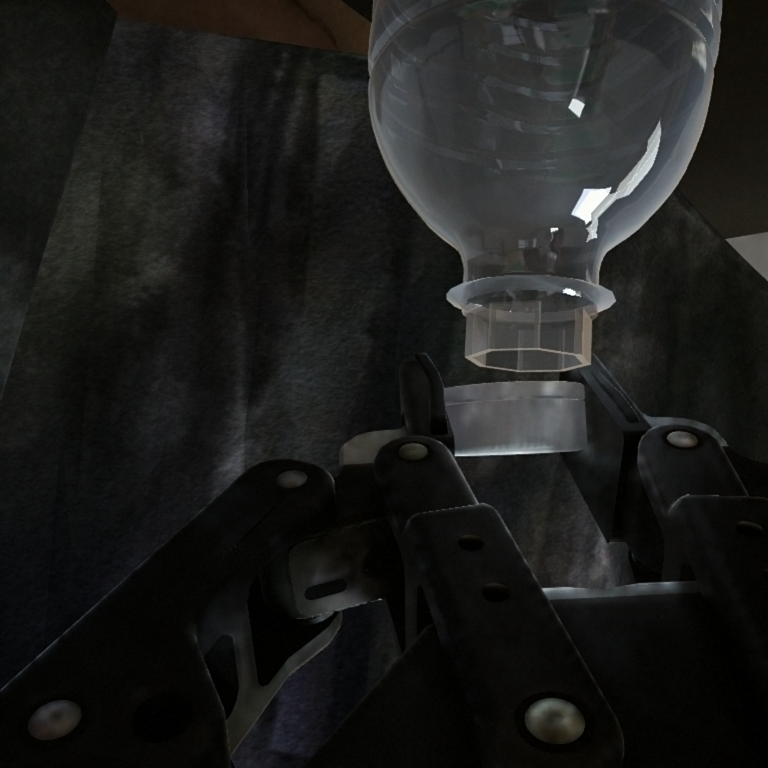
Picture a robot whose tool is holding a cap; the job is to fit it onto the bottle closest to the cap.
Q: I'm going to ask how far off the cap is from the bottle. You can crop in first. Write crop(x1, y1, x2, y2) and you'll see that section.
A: crop(370, 300, 640, 570)
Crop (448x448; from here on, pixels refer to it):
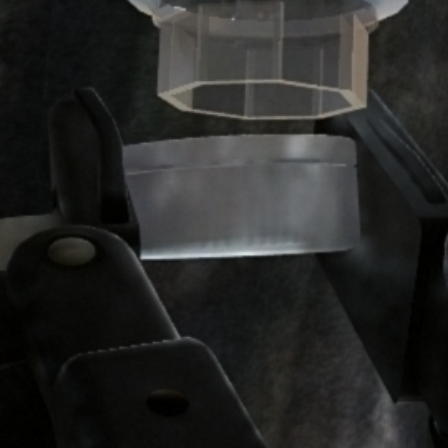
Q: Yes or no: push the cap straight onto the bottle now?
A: No. Swing the cap's rear end 5 deg left and 4 deg to the near side, pivoting on its leading end. Shift the cap 0.38 cm right and 0.31 cm to the near side. Then slide it straight on.
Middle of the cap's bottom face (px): [227, 147]
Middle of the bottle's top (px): [262, 101]
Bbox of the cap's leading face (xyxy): [101, 133, 355, 159]
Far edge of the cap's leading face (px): [227, 158]
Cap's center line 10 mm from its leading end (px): [231, 235]
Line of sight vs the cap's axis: 85 deg
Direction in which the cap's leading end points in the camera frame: [-0.04, -0.99, 0.10]
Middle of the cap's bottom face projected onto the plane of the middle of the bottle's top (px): [228, 105]
